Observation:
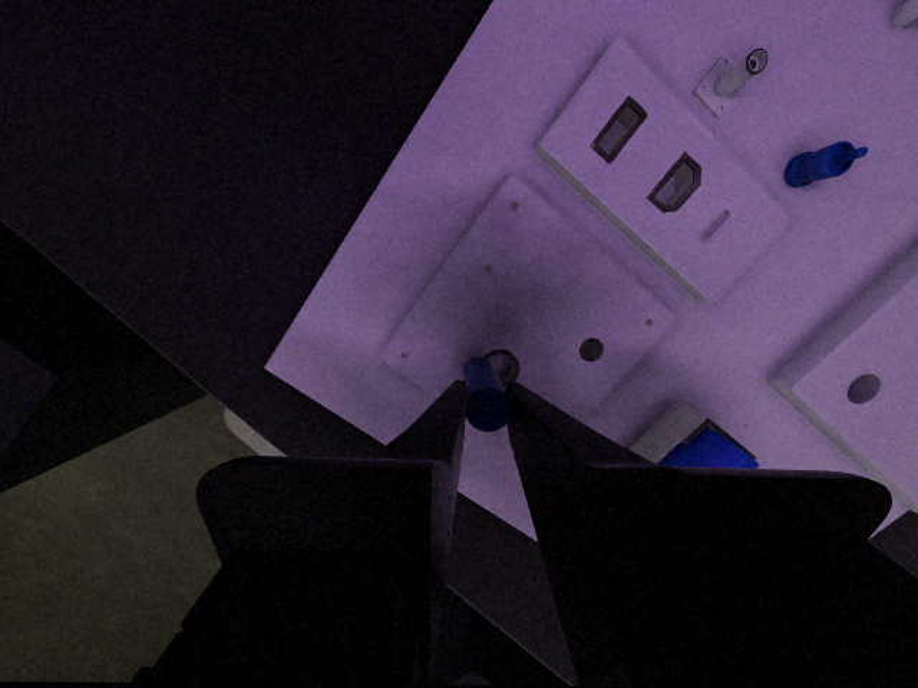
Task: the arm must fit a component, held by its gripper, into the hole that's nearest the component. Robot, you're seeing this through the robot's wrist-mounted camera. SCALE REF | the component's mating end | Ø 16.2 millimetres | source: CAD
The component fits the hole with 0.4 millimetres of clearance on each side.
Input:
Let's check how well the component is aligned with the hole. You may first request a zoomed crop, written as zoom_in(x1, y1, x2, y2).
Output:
zoom_in(390, 330, 540, 480)
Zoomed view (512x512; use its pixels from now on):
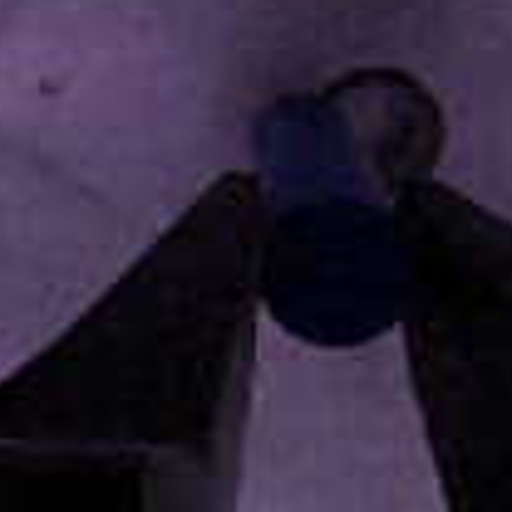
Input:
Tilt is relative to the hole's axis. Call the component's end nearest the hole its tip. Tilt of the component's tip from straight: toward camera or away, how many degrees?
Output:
Away, 4.2°
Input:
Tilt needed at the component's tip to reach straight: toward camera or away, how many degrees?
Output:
Toward, 4.2°
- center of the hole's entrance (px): (374, 136)
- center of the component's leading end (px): (300, 144)
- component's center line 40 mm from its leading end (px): (327, 238)
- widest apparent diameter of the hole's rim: 111 px
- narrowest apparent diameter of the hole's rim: 102 px
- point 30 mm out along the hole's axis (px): (409, 215)
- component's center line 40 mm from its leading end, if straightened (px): (326, 264)
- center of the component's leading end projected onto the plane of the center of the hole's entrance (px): (299, 138)
